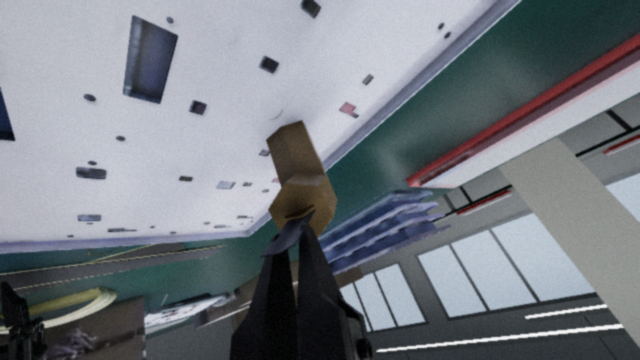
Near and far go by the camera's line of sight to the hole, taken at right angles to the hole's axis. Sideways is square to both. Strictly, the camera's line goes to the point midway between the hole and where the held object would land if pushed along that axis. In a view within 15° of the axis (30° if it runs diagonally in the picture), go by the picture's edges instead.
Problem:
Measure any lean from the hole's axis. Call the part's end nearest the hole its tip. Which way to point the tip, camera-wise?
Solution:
Away from the camera.
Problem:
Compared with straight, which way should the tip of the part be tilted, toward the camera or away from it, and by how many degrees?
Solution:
Away from the camera, 5°
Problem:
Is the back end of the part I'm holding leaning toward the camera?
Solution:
No.
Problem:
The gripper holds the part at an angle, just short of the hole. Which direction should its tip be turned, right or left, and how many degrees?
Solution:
Left, 2 degrees
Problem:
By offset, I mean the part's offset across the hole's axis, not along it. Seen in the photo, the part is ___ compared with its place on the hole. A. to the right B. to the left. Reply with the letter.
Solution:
A
